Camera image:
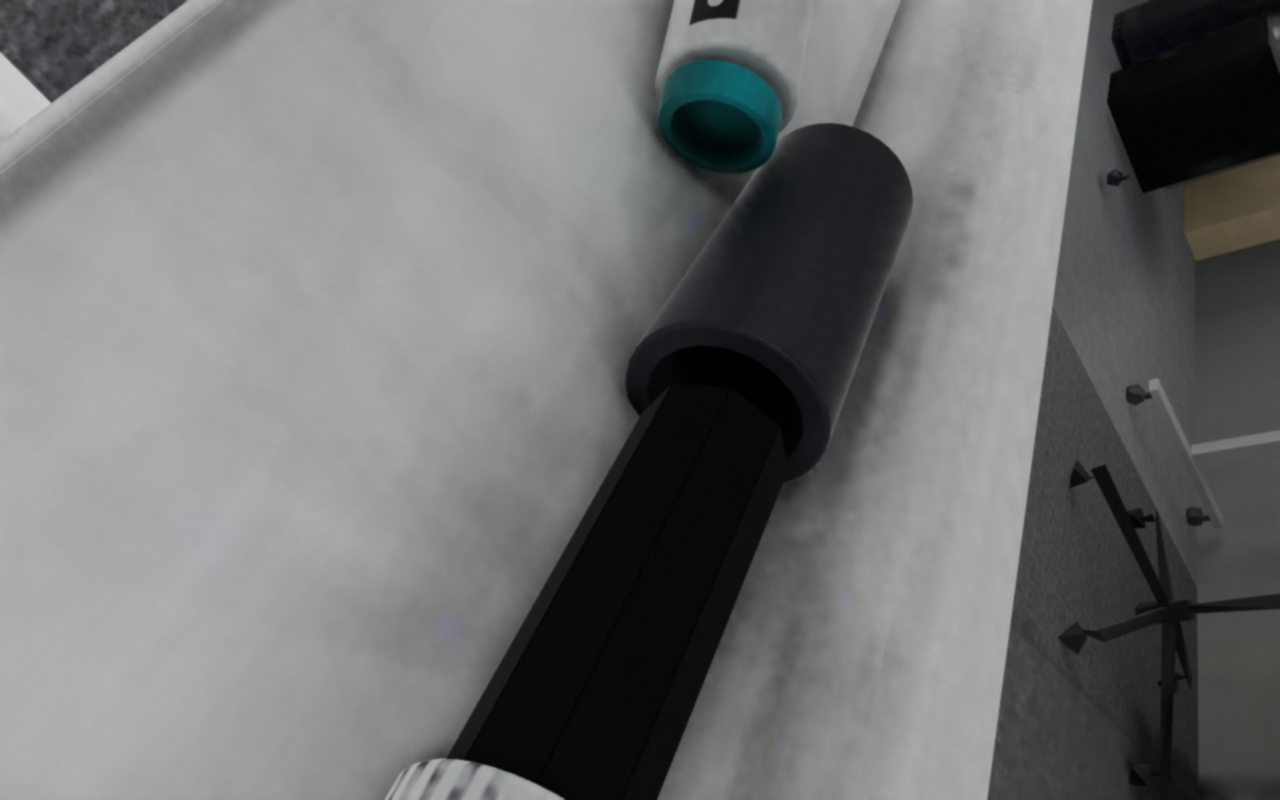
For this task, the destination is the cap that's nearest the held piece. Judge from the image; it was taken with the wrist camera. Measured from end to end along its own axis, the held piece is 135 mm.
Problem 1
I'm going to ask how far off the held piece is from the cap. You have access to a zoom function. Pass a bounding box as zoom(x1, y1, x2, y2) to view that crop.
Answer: zoom(410, 110, 1100, 800)
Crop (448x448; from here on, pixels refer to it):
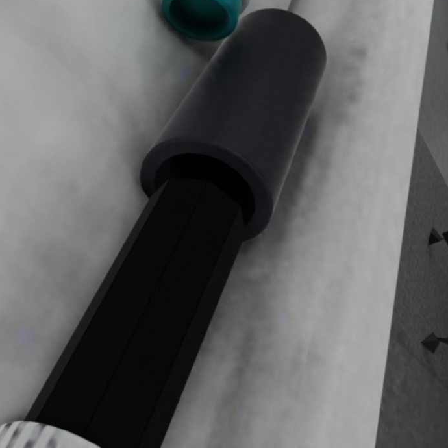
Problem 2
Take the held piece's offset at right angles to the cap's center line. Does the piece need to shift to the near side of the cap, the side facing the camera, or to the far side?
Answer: far
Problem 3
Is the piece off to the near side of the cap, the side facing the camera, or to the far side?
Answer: near
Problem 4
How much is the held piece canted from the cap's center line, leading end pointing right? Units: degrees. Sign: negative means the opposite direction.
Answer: -0.8
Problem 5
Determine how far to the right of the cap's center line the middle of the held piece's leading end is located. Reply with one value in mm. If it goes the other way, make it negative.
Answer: 1
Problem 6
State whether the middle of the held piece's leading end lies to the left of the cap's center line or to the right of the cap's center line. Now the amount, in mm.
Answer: right, 1 mm
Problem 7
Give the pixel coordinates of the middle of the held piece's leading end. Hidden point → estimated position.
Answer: (197, 215)
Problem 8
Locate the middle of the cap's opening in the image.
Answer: (204, 194)
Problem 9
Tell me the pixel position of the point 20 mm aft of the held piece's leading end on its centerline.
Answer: (142, 328)
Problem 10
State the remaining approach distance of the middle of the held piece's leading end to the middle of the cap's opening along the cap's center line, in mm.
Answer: 6 mm
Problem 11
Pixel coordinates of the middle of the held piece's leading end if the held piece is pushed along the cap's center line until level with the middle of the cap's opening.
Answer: (211, 188)
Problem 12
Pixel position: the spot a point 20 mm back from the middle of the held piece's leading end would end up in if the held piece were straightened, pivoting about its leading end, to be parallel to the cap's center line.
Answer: (140, 328)
